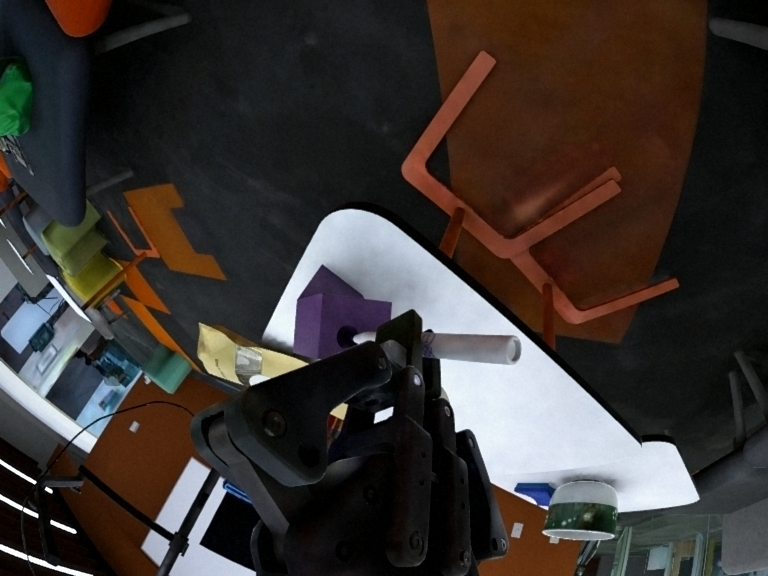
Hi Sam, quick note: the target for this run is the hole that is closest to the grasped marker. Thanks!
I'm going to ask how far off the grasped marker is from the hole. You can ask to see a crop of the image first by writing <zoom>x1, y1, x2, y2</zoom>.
<zoom>300, 290, 400, 390</zoom>
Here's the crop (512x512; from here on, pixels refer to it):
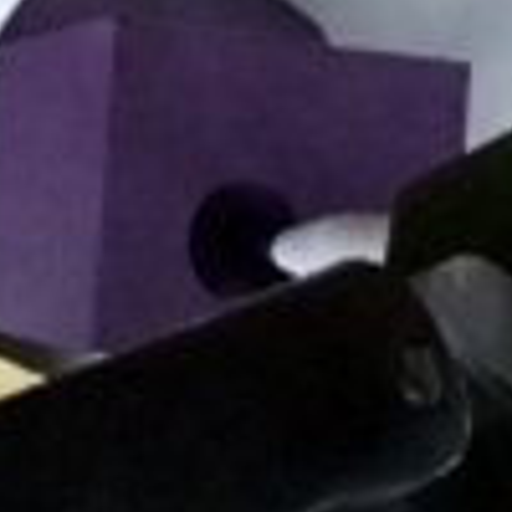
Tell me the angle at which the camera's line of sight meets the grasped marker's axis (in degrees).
31
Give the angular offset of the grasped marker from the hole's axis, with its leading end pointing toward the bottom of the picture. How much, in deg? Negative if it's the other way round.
-1
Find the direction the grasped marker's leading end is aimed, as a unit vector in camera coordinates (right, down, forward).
[-0.59, 0.07, 0.80]
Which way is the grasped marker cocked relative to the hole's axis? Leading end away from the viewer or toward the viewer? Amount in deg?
6° toward
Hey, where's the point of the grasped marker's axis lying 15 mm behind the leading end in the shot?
[328, 253]
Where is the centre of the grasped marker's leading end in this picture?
[256, 246]
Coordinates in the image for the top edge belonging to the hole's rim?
[249, 180]
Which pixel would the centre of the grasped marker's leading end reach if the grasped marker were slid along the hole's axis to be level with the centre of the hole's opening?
[245, 245]
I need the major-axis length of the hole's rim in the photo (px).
126
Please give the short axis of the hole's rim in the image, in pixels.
114
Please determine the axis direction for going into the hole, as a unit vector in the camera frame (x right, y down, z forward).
[-0.51, 0.10, 0.86]
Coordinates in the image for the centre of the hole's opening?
[245, 243]
